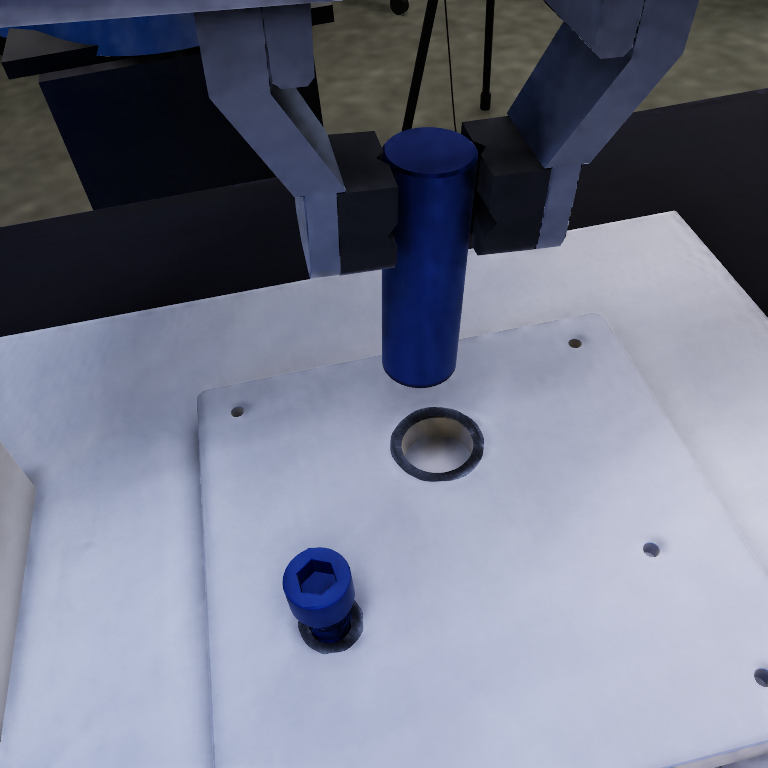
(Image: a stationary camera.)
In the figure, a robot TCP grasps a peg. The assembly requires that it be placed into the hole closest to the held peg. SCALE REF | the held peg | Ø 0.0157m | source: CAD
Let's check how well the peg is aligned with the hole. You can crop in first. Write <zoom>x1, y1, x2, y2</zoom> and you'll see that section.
<zoom>180, 160, 630, 610</zoom>
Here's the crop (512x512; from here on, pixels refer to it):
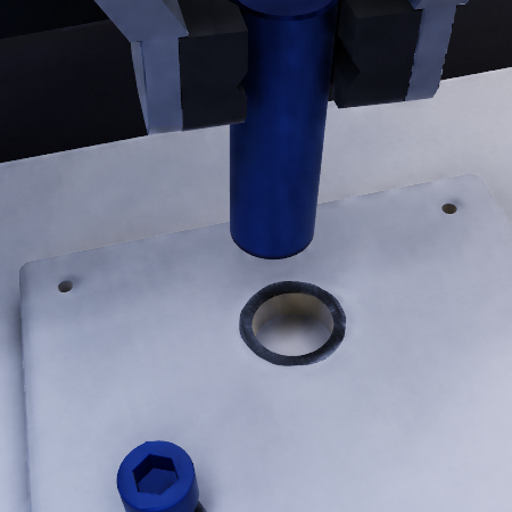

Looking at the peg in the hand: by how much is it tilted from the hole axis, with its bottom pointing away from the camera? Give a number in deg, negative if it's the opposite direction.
0

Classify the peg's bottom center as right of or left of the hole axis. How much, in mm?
Left, 3.4 mm

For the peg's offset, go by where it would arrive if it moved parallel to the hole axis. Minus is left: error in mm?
-3.4 mm

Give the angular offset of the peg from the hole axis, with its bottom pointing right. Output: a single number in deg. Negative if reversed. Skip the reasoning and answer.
-4
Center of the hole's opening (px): x=292, y=322
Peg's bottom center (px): x=271, y=230
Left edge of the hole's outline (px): x=251, y=323
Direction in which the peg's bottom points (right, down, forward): [0.00, 0.68, 0.74]

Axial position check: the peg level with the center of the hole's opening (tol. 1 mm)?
No
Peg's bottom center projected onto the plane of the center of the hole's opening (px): x=276, y=320
